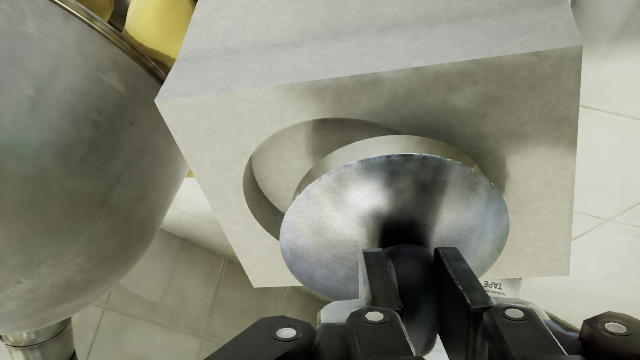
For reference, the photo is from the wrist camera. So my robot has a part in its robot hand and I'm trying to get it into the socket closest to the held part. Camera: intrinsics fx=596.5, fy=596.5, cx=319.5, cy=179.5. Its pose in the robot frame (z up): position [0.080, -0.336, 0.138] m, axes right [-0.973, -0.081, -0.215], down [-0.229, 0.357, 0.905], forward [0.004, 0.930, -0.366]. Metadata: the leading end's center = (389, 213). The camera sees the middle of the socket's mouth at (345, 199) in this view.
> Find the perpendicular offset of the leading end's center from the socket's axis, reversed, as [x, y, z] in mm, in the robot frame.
[14.0, 14.1, 6.5]
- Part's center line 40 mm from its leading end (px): (404, 311)
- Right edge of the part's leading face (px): (487, 213)
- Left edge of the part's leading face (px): (290, 213)

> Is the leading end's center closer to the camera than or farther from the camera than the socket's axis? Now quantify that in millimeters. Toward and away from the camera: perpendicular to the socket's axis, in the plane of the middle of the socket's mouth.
Closer, 13.3 mm

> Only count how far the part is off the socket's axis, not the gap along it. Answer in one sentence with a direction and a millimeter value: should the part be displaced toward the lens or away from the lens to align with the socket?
It should be displaced 13.3 mm away from the lens.
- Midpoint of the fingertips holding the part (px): (406, 281)

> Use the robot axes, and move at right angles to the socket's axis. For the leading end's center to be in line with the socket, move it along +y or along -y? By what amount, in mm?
+y, 14.1 mm

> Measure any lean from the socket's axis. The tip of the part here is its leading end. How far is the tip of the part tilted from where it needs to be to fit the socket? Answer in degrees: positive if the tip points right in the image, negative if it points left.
-9°

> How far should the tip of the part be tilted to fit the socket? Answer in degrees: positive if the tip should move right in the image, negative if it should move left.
+9°
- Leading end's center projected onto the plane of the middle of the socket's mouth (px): (391, 179)
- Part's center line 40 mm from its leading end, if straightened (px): (382, 314)

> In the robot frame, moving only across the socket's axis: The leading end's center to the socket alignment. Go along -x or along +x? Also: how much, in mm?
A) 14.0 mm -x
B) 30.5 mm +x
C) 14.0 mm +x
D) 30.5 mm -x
C

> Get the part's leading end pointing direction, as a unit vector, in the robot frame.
[0.18, 0.45, -0.88]
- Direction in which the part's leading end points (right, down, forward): [-0.02, -0.67, 0.74]

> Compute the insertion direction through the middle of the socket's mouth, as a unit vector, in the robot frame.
[0.03, 0.39, -0.92]

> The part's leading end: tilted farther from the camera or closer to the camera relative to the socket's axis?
Farther

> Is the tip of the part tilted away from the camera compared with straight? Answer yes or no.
yes
